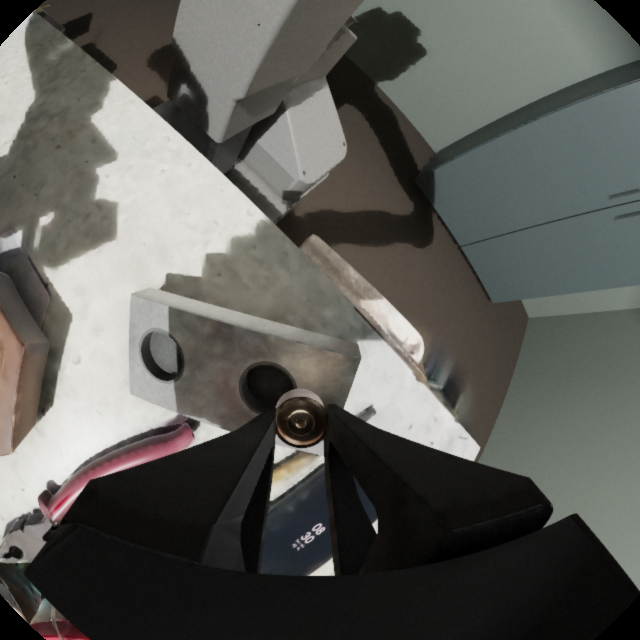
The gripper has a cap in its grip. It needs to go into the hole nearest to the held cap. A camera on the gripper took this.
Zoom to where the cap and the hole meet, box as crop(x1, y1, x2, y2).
crop(200, 280, 440, 520)
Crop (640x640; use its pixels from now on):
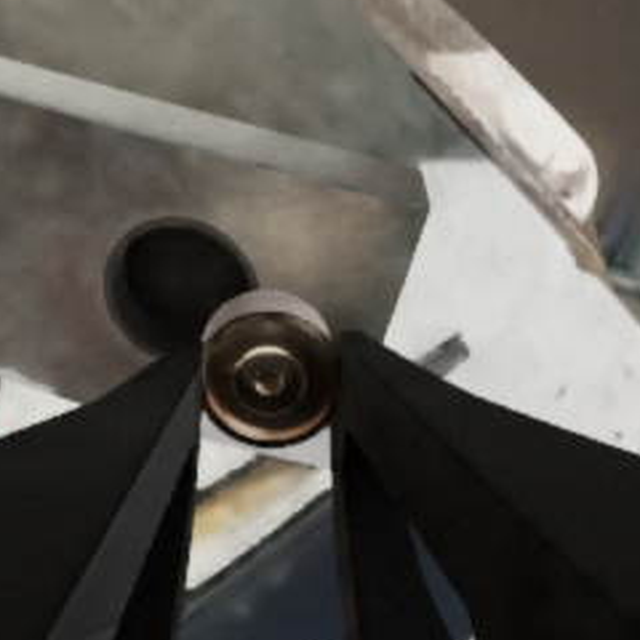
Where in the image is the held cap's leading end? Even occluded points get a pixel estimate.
(266, 354)
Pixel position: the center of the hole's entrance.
(180, 295)
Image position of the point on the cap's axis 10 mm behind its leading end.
(266, 383)
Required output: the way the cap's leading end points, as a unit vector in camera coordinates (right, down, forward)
[-0.06, -0.08, 1.00]
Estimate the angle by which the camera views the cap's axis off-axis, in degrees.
22.7
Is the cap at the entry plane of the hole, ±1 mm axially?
no
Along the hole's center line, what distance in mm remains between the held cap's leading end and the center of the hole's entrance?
15.5 mm
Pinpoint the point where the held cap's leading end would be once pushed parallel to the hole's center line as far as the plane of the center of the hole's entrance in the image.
(276, 301)
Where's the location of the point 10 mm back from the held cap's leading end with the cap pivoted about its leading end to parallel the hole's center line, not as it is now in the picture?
(259, 396)
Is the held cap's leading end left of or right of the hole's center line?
right
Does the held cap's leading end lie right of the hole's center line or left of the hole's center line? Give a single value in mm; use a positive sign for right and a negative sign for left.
15.1
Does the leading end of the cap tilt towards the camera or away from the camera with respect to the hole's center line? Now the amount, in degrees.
12.3° away
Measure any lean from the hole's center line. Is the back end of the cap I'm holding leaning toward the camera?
Yes.
